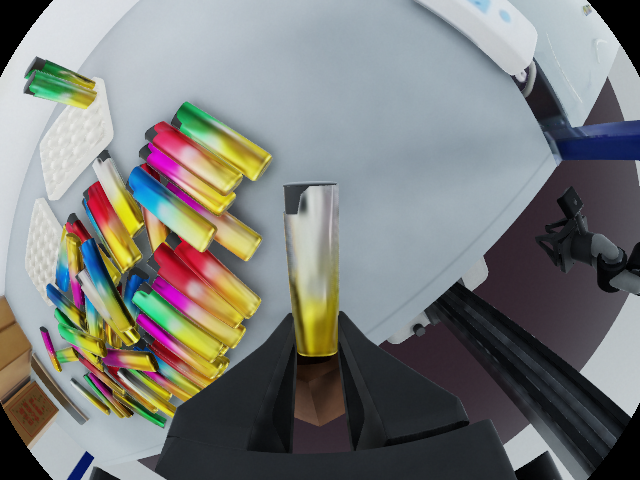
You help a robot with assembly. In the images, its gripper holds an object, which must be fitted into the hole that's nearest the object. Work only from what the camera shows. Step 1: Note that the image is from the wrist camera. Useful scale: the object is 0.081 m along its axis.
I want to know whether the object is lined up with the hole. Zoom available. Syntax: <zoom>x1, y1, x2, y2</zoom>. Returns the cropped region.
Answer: <zoom>190, 190, 390, 390</zoom>
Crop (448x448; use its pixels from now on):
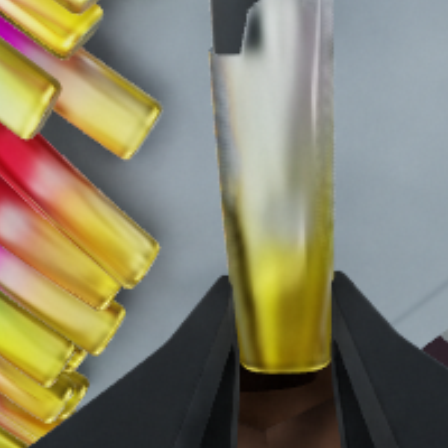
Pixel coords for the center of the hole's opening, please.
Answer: (267, 374)
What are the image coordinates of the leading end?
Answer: (285, 360)
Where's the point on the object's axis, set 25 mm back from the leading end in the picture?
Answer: (281, 271)
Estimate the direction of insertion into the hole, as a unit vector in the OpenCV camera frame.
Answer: [0.14, 0.97, 0.20]
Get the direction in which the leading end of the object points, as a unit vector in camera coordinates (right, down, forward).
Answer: [0.03, 0.95, 0.32]
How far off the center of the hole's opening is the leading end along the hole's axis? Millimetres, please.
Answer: 3 mm
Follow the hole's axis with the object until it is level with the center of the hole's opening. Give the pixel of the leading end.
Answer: (287, 371)
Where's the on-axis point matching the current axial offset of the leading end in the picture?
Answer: (265, 362)
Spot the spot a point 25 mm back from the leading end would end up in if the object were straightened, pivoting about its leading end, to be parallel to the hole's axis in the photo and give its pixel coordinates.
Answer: (268, 264)
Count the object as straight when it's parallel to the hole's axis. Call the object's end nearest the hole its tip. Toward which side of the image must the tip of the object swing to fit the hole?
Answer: Right
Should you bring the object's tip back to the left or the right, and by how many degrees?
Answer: The right, 5°
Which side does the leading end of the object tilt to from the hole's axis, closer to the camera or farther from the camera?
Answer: farther
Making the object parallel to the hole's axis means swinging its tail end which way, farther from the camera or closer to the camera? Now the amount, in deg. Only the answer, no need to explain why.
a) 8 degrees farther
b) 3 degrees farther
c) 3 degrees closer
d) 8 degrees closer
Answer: a
